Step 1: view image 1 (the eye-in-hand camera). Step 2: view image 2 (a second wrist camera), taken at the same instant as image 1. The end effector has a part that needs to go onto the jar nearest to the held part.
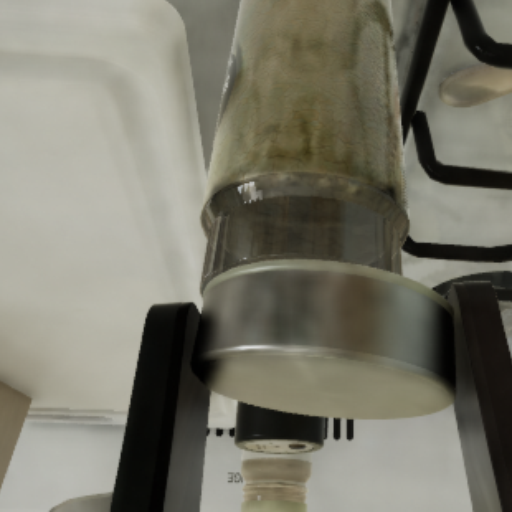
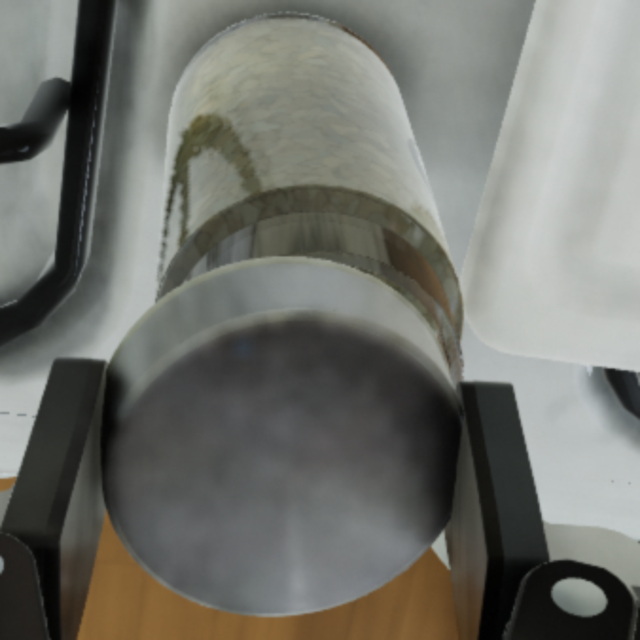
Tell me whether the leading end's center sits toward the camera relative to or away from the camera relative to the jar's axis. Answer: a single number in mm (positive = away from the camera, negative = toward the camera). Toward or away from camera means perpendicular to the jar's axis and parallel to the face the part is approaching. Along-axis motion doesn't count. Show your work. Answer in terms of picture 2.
Picture 2: leading end at [275, 413], jar at [315, 384]
Picture 1: leading end at [328, 310], jar at [302, 300]
Let g be the gap along the axis, d the offset away from picture 2's camera, and s the offset to the right in picture 2
s ≈ -5.5 mm
In picture 2 it looks 3.0 mm out along the axis: 0.54 g + 0.84 d + 0.02 s = 3.0
In picture 1 it looks 1.7 mm out along the axis: 0.93 g - 0.35 d + 0.08 s = 1.7
Solving: g = 3.0 mm, d = 1.8 mm
Final answer: 1.8
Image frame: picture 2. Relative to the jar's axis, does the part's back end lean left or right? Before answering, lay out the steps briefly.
Leading end at [275, 413]
10 mm back along its center line: [285, 457]
If it were straight, that would be at [278, 458]
The difference has a component of 6.4 px right
At about 8.2 px/mm, that's 6.4 / 8.2 = 0.8 mm
Its back end leans asin(0.8 / 10) = 5° that way, so its leading end points left
Final answer: Right
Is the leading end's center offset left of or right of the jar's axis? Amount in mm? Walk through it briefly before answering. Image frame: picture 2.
Leading end at [275, 413], jar at [315, 384]
Gap along the axis ≈ 2.9 mm
Pushed straight on, it lands at [274, 400]
Its miss has a component of 42.1 px left
Scale that way ≈ 7.72 px/mm
Offset = 42.1 / 7.72 = 5.5 mm
Final answer: Left, 5.5 mm
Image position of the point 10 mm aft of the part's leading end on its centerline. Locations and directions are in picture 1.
[323, 368]
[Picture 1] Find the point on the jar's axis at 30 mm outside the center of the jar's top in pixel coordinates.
[292, 489]
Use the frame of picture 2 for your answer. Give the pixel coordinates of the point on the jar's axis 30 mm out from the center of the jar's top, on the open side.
[332, 531]
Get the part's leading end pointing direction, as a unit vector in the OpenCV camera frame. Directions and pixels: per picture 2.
[-0.12, -0.47, 0.88]
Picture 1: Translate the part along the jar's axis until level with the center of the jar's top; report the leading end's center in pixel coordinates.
[328, 294]
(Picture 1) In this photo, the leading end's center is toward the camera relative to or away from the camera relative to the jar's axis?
Toward
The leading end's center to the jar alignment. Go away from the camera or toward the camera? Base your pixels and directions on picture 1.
Away
